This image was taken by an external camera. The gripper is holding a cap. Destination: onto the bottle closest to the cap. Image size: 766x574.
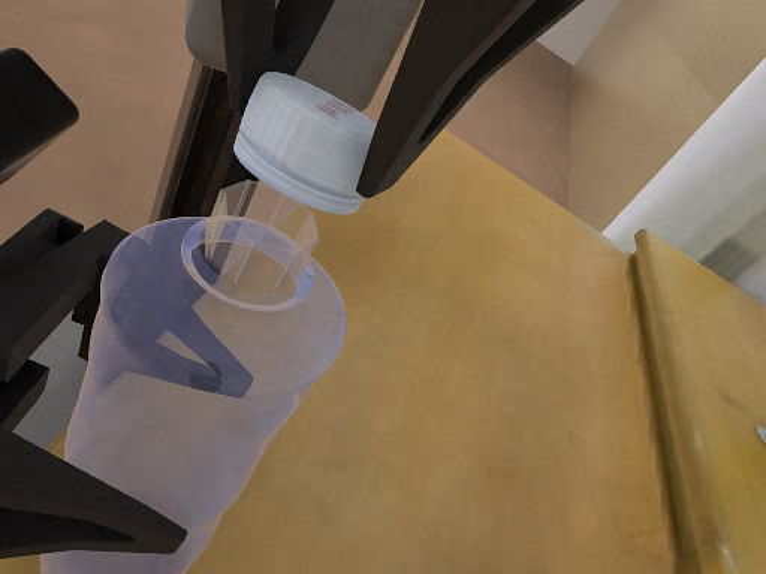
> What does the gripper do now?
Tilt the cap's rear end 14° toward the camera, pivoting on its lower end. Shift the cap 2.1 mm left and 4.3 mm away from the camera. Then guide it straight on.
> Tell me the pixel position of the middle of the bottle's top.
(271, 214)
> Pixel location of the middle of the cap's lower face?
(297, 177)
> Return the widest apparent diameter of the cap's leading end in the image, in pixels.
139 px
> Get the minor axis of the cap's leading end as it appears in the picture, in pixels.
40 px
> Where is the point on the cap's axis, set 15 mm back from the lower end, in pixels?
(325, 120)
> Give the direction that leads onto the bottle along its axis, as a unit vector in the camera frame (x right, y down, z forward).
[-0.46, 0.66, 0.59]
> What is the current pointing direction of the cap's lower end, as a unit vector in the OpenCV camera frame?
[-0.49, 0.79, 0.38]
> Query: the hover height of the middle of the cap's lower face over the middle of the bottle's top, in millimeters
16.2 mm
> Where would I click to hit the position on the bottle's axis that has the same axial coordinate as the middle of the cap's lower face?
(293, 165)
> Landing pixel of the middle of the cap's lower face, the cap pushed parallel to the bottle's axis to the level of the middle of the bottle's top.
(274, 227)
